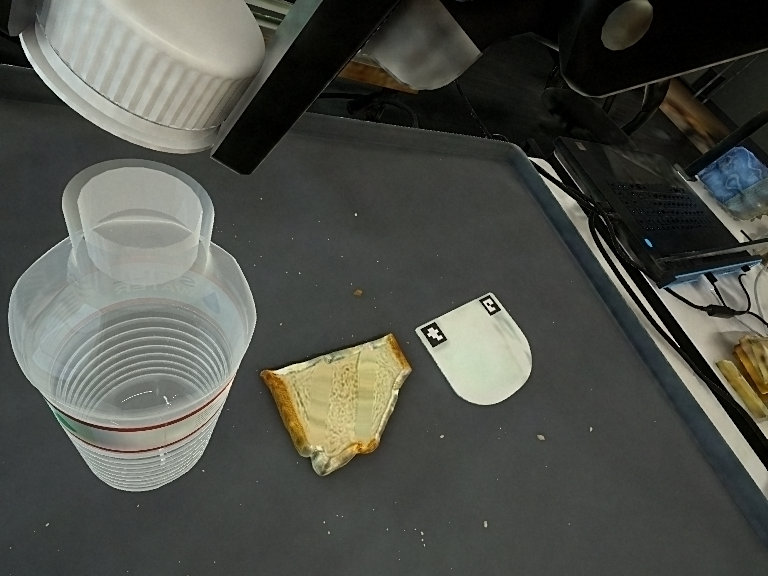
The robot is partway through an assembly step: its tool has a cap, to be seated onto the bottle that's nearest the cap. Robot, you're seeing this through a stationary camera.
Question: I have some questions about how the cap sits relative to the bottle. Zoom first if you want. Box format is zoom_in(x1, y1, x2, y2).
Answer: zoom_in(0, 0, 450, 450)
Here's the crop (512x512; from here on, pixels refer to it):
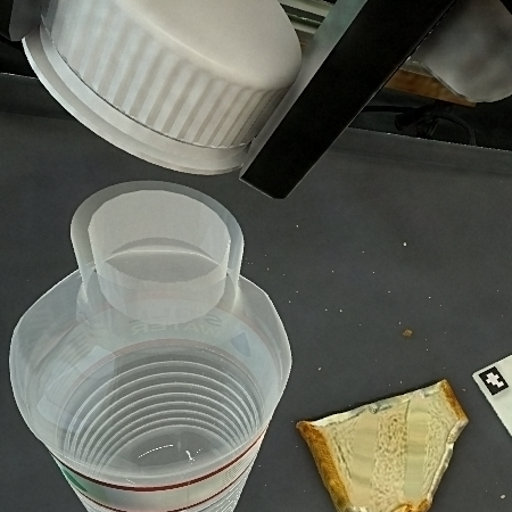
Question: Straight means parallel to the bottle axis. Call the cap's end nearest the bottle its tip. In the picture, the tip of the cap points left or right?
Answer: left
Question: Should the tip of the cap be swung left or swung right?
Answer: It should be swung right.
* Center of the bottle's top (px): [164, 234]
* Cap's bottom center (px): [157, 90]
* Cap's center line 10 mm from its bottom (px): [185, 30]
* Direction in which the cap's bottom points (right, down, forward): [-0.70, 0.42, 0.58]
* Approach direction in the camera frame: [-0.42, 0.52, 0.74]
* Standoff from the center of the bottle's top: 29 mm
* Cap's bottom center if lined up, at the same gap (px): [159, 90]
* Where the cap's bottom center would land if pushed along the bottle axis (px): [162, 234]
